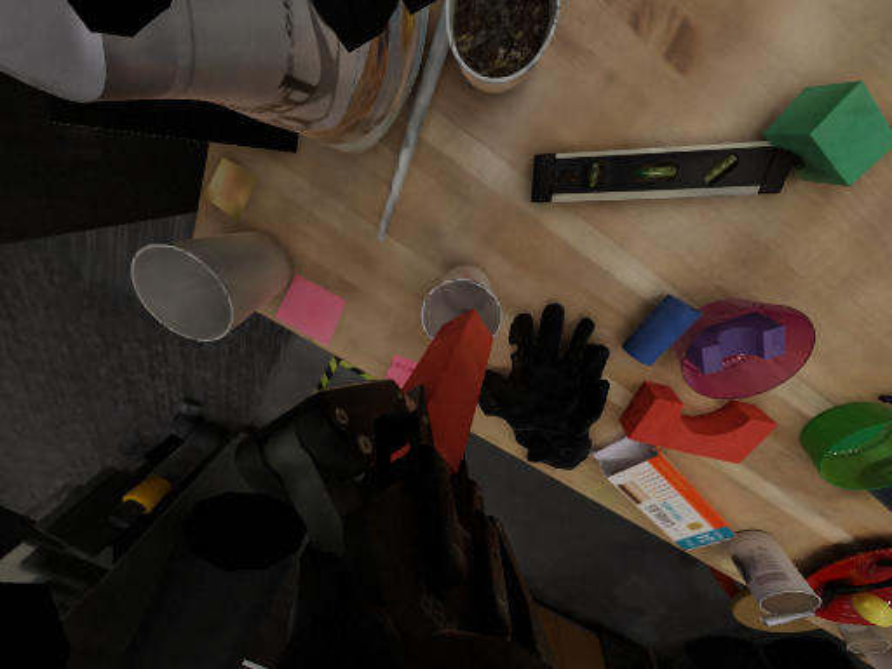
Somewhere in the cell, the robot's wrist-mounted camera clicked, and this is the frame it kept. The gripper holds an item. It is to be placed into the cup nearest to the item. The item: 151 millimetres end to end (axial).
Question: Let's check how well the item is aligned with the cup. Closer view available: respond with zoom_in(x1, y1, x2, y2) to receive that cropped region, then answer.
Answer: zoom_in(360, 240, 560, 440)
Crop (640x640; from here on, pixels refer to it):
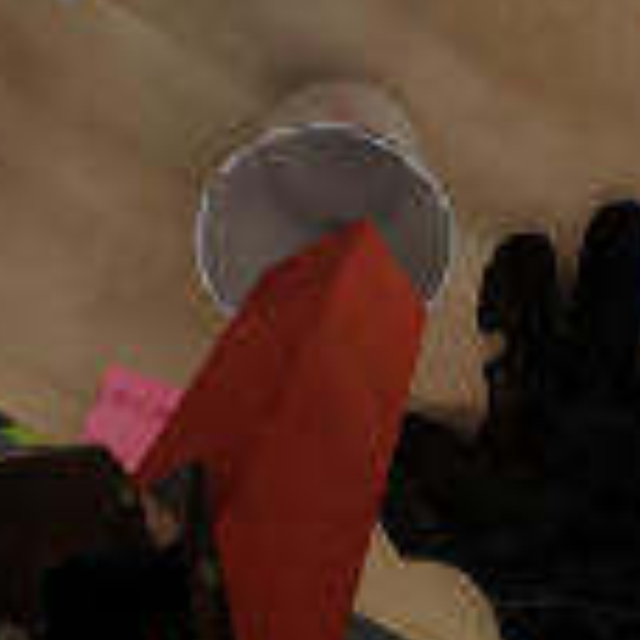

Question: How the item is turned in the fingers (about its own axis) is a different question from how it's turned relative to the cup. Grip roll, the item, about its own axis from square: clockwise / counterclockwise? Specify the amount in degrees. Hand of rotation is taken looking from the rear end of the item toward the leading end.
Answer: Counterclockwise, 1°
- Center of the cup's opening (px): (322, 249)
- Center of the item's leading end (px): (345, 291)
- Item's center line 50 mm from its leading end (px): (306, 378)
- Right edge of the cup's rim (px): (446, 268)
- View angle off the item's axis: 28°
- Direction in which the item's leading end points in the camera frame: [0.25, -0.44, 0.86]
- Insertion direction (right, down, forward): [0.12, -0.47, 0.87]

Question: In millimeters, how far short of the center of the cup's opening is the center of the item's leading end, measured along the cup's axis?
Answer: Unclear at this size: probably 0 to 20 mm. A closer look would help.
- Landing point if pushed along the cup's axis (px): (348, 268)
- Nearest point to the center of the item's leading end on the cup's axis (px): (318, 272)
